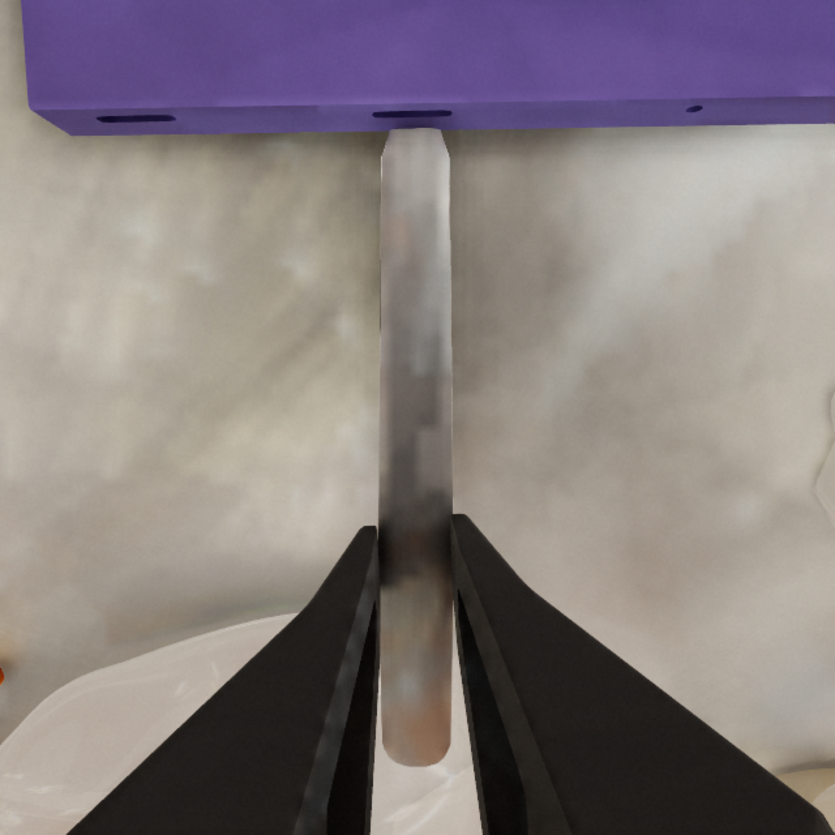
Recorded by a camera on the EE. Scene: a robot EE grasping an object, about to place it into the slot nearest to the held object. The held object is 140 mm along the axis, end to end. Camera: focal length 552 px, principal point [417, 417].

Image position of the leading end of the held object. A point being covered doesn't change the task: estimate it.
[415, 128]
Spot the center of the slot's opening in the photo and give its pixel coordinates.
[412, 114]
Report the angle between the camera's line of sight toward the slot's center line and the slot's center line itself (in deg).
67 degrees
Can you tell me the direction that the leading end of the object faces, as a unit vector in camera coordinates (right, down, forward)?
[0.00, -0.94, -0.35]
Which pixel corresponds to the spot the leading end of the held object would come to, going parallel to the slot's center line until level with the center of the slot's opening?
[415, 124]
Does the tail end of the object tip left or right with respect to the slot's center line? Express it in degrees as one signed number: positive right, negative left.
0
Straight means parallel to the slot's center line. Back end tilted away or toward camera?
away
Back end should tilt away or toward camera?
toward
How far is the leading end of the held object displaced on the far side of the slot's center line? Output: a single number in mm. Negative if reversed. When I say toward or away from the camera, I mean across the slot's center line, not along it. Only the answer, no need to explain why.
+3.7
